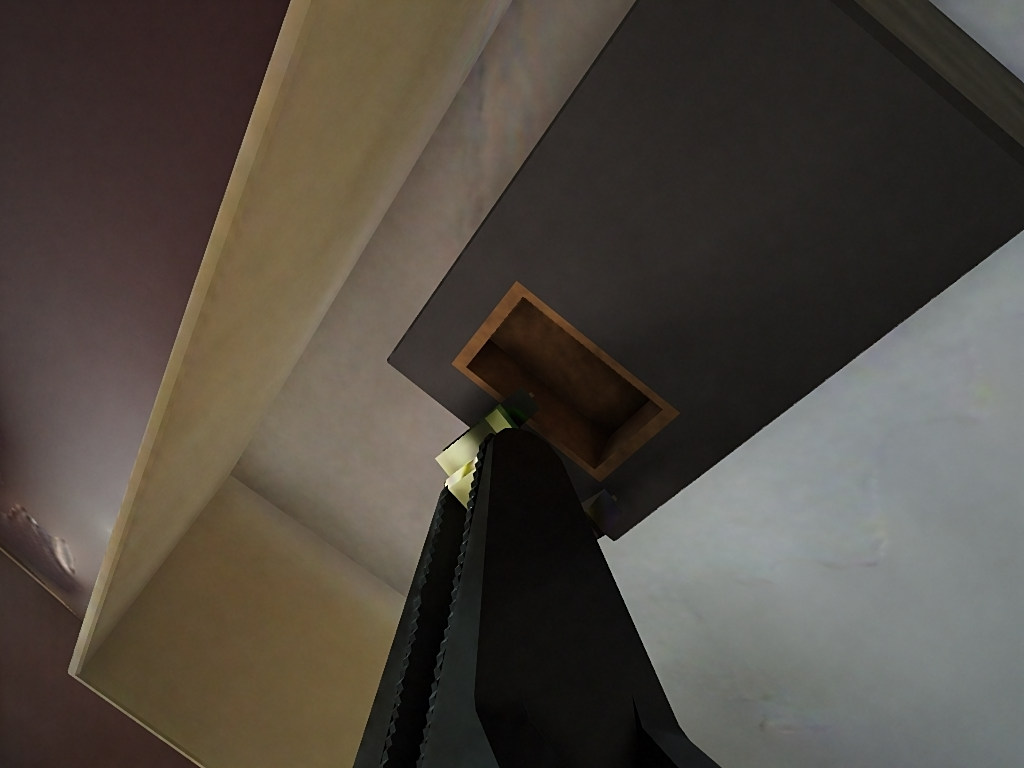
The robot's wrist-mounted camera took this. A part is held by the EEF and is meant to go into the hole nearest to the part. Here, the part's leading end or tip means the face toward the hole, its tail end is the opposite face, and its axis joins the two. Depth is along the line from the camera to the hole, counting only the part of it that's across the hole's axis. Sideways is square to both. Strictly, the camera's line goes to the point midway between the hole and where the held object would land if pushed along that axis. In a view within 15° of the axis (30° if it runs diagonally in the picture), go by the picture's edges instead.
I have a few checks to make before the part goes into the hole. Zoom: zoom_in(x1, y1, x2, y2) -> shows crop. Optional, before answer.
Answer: zoom_in(340, 150, 820, 630)
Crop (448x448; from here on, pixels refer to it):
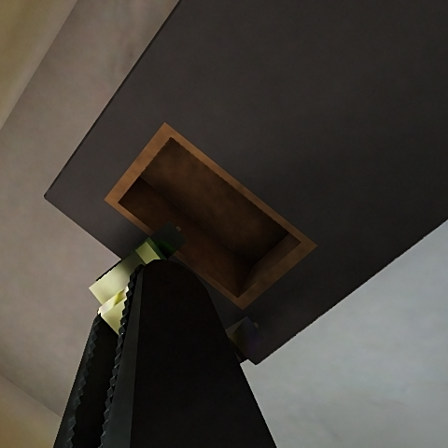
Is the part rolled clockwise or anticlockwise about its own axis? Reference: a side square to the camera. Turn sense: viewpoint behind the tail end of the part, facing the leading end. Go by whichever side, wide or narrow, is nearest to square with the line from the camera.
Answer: clockwise
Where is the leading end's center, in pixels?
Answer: [195, 291]
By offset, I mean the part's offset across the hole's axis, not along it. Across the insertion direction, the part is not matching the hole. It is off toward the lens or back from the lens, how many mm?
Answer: Back from the lens, 8.5 mm.
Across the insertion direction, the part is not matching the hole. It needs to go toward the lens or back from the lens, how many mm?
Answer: Toward the lens, 8.5 mm.
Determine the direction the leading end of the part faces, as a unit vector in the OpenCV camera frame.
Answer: [0.51, -0.39, 0.77]
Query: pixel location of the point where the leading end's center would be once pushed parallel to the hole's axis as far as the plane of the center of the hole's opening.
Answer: [199, 283]
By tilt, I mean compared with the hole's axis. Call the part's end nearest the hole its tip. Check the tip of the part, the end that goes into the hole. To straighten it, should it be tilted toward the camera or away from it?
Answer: Toward the camera
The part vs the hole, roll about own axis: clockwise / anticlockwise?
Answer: clockwise
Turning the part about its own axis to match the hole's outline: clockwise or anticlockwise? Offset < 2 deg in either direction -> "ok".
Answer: anticlockwise
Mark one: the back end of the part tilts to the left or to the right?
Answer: left
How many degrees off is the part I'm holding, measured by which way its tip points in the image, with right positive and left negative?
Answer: 11°
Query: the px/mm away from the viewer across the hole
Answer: 7.1
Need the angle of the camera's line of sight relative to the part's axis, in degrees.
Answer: 42
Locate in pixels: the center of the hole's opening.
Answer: [206, 221]
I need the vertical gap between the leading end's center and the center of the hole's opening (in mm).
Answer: 1.6
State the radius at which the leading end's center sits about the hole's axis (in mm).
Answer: 8.9
